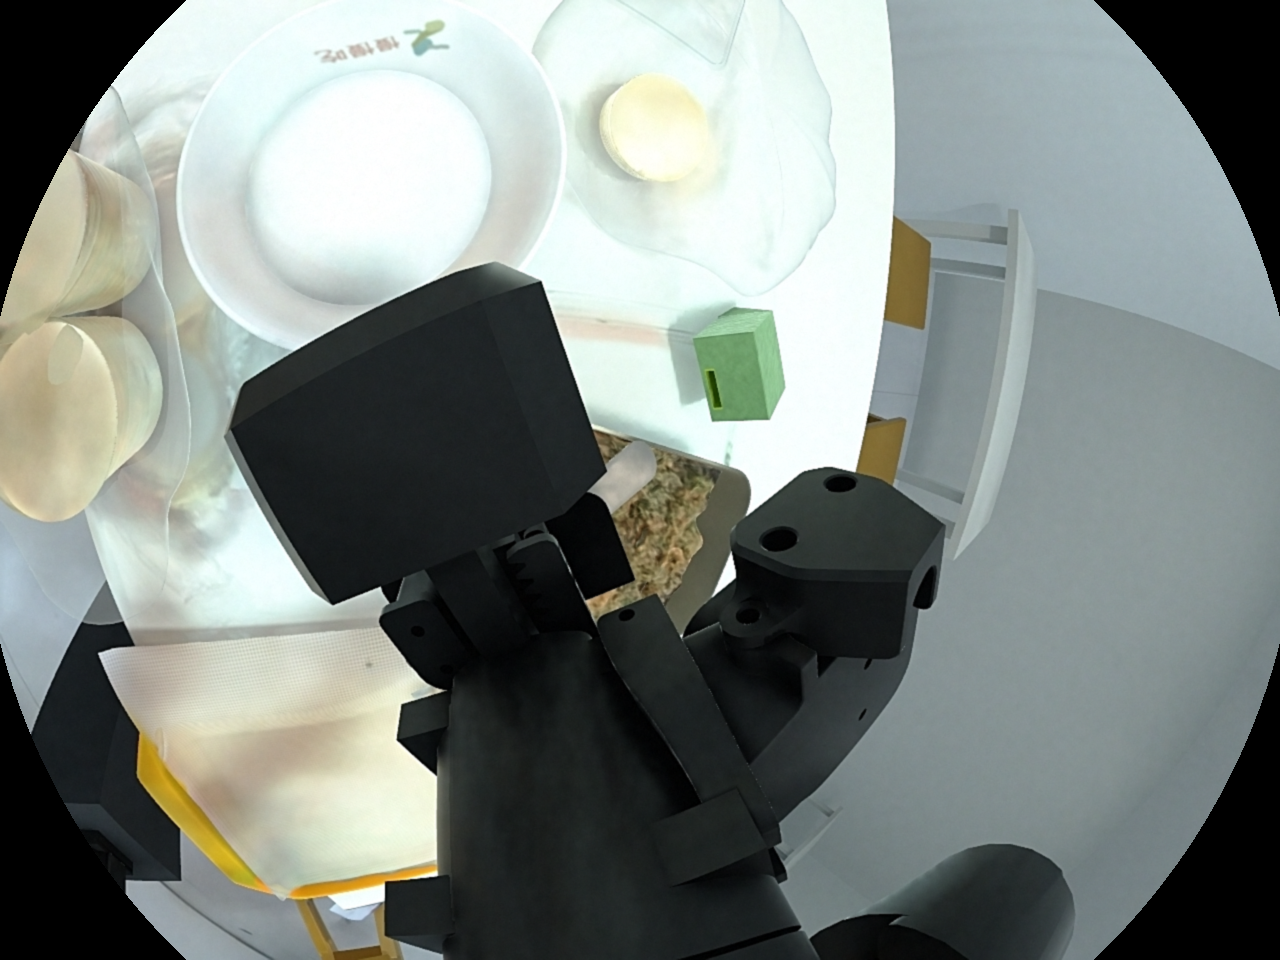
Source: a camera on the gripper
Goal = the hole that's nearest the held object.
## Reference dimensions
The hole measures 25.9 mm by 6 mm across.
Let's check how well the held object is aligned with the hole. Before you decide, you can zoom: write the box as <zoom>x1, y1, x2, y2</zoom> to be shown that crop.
<zoom>580, 350, 800, 570</zoom>
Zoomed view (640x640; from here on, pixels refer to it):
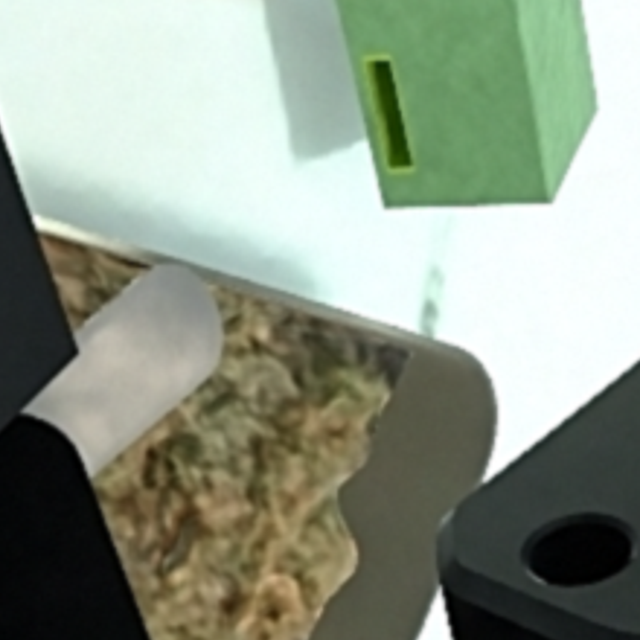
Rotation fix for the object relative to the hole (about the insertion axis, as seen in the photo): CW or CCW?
CW
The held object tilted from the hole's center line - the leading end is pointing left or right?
Right
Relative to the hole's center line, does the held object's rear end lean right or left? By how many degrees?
Left, 7 deg
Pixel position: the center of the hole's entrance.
(389, 114)
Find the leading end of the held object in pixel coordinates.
(210, 295)
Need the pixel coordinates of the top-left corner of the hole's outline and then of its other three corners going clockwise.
(364, 61), (389, 59), (412, 166), (388, 168)
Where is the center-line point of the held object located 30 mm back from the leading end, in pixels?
(109, 382)
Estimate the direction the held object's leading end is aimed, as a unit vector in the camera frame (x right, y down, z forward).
[0.55, -0.50, 0.67]
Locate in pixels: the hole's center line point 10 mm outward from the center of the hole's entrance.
(374, 132)
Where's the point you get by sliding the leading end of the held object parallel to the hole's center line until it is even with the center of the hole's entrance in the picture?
(373, 107)
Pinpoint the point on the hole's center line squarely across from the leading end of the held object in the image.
(230, 305)
